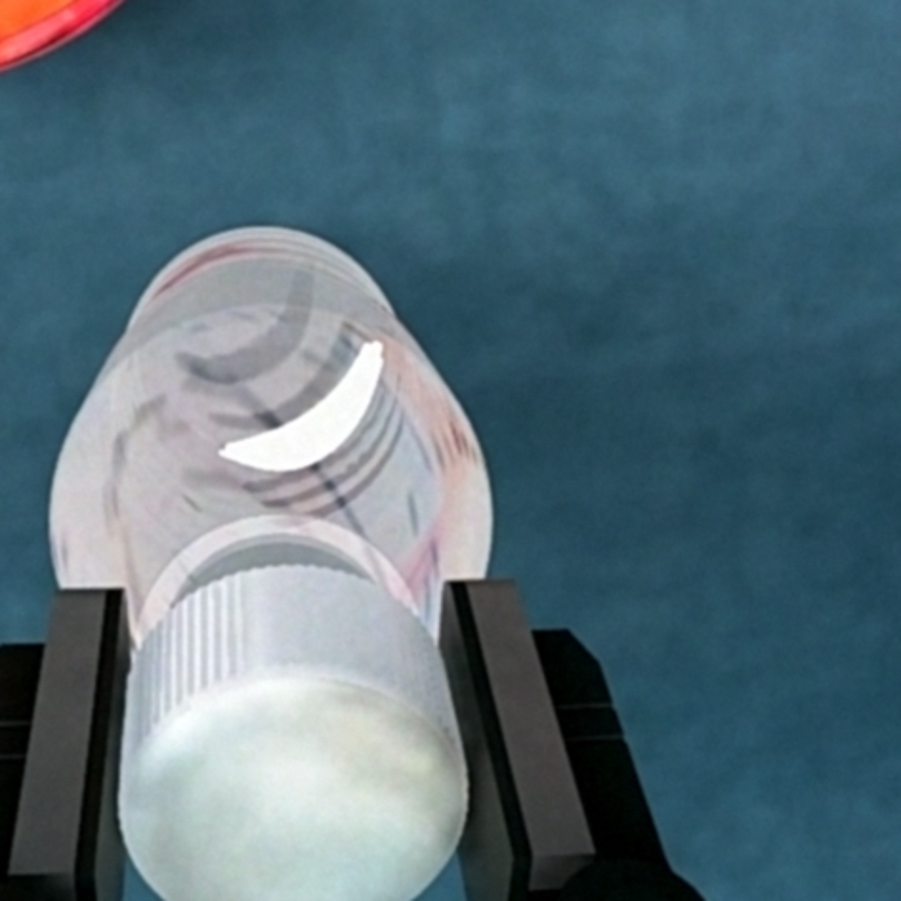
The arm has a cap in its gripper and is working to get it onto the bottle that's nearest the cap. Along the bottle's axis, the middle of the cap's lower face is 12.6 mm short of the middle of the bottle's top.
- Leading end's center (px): (287, 699)
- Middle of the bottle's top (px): (279, 655)
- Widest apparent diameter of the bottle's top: 292 px
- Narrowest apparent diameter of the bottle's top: 272 px
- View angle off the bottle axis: 21.4°
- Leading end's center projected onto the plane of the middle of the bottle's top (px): (284, 654)
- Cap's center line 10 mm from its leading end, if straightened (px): (289, 741)
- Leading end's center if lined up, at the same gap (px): (282, 701)
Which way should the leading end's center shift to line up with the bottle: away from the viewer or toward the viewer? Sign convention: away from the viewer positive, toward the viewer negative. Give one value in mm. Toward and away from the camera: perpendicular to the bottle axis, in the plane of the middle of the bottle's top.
0.1
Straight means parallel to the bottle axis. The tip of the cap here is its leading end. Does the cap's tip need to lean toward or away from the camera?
It needs to lean away from the camera.
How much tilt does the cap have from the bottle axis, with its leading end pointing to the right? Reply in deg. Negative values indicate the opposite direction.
-0.4
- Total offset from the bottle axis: 0.5 mm
